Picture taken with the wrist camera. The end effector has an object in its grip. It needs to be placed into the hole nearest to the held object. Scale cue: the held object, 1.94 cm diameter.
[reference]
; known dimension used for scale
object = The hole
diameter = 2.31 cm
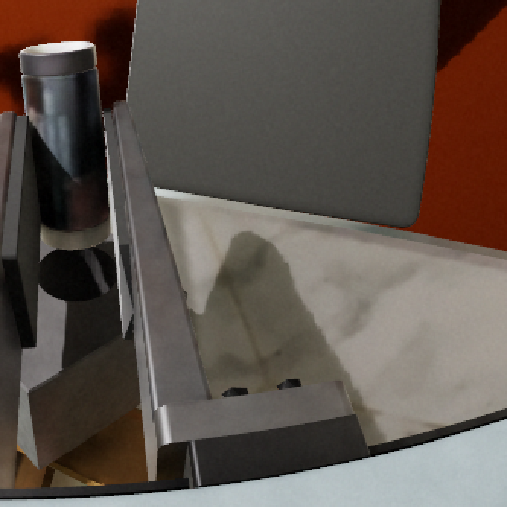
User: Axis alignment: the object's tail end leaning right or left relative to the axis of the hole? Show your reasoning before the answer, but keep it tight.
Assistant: Leading end at [76, 234]
50 mm back along its center line: [57, 53]
If it were straight, that would be at [69, 70]
The difference has a component of 11.7 px left
At about 4.15 px/mm, that's 11.7 / 4.15 = 2.8 mm
Its tail end leans asin(2.8 / 50) = 3° that way, so its leading end points right
=> left

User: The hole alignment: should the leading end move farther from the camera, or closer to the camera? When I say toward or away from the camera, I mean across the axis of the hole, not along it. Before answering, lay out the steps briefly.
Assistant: Leading end at [76, 234], hole at [76, 272]
Gap along the axis ≈ 12.0 mm
Pushed straight in, it lands at [77, 265]
Its miss has a component of 6.5 px farther from the camera
Scale that way ≈ 2.44 px/mm
Offset = 6.5 / 2.44 = 2.7 mm
=> closer

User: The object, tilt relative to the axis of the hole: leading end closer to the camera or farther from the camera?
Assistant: closer

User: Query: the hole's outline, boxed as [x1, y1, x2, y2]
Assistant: [36, 244, 117, 302]

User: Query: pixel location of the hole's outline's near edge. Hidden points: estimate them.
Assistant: [77, 302]

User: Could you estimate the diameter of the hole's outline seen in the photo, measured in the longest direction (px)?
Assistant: 81

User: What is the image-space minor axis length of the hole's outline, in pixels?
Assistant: 57

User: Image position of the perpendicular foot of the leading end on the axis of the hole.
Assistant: [75, 241]
